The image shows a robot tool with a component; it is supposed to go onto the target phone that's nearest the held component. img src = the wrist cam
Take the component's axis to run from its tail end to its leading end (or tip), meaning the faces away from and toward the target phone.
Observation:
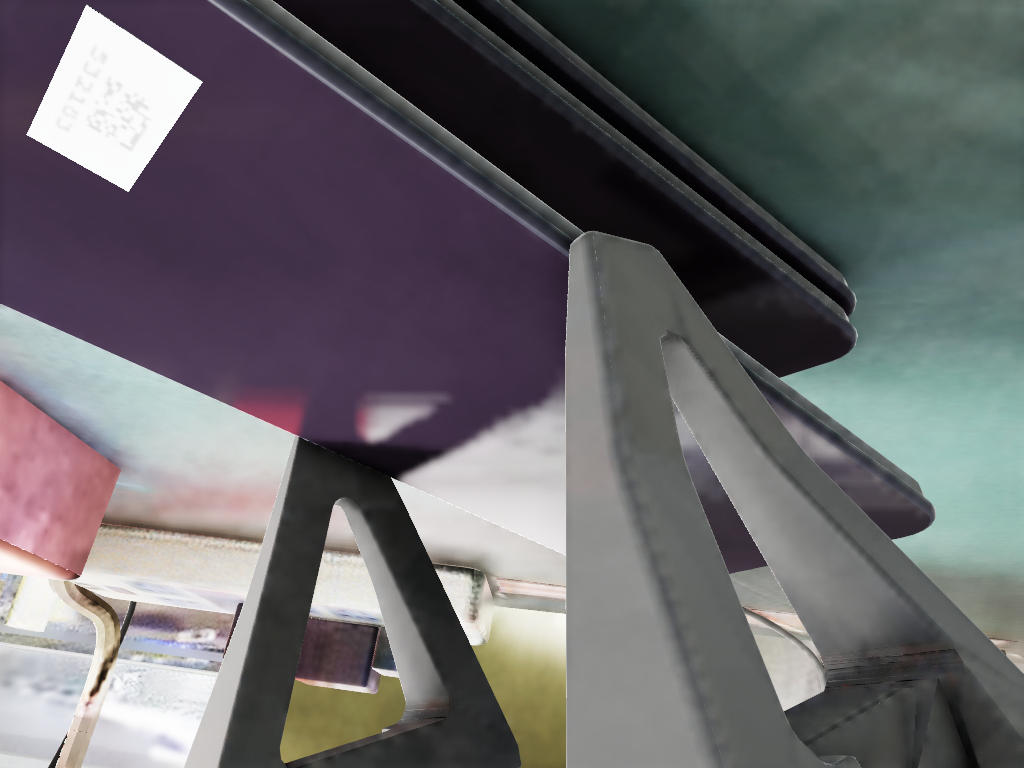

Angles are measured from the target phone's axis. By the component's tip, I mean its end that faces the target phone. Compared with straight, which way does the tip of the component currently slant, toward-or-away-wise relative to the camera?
Away from the camera
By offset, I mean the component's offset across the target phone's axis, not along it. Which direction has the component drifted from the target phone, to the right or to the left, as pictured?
It has drifted to the right.
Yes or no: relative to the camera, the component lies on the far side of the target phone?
No
